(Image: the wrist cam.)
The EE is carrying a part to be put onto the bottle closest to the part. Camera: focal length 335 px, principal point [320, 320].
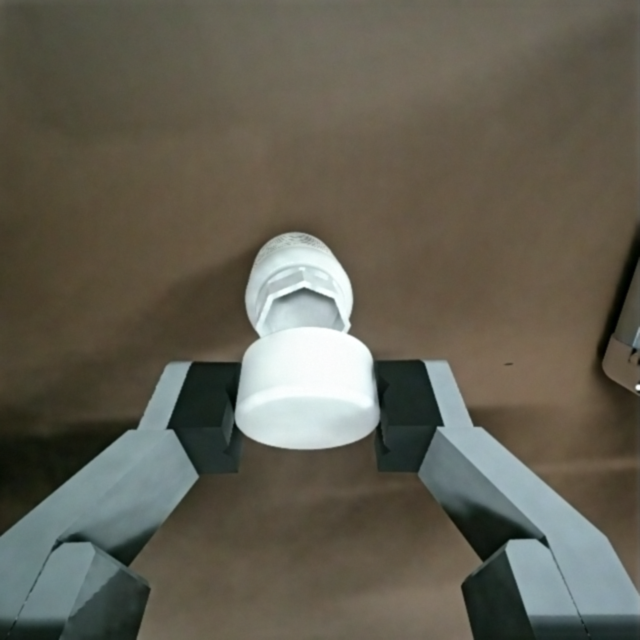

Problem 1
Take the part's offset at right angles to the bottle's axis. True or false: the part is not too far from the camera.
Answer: False
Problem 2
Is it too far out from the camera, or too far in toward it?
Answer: Too far out from the camera, 5 mm.
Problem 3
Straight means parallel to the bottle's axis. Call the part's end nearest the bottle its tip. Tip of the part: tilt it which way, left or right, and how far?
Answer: 7° to the left
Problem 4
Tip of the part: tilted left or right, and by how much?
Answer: Right by 7°
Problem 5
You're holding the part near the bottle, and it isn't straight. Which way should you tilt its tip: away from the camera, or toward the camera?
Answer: away
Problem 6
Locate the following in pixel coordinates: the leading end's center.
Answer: [308, 366]
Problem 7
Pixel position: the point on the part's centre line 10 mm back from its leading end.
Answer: [308, 406]
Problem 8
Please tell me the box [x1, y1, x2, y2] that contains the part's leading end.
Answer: [242, 326, 372, 395]
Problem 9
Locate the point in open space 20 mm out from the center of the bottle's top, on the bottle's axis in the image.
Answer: [310, 366]
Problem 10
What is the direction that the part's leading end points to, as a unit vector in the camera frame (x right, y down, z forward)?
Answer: [-0.02, -0.77, 0.64]
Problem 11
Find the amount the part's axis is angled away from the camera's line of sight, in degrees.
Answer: 58 degrees
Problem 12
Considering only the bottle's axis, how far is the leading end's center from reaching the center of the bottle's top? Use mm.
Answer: 12 mm
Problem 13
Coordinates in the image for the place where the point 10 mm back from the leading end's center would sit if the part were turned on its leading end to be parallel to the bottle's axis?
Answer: [311, 391]
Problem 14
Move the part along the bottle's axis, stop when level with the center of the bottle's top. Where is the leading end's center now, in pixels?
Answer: [304, 343]
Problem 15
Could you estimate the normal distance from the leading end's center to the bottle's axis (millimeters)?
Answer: 5 mm
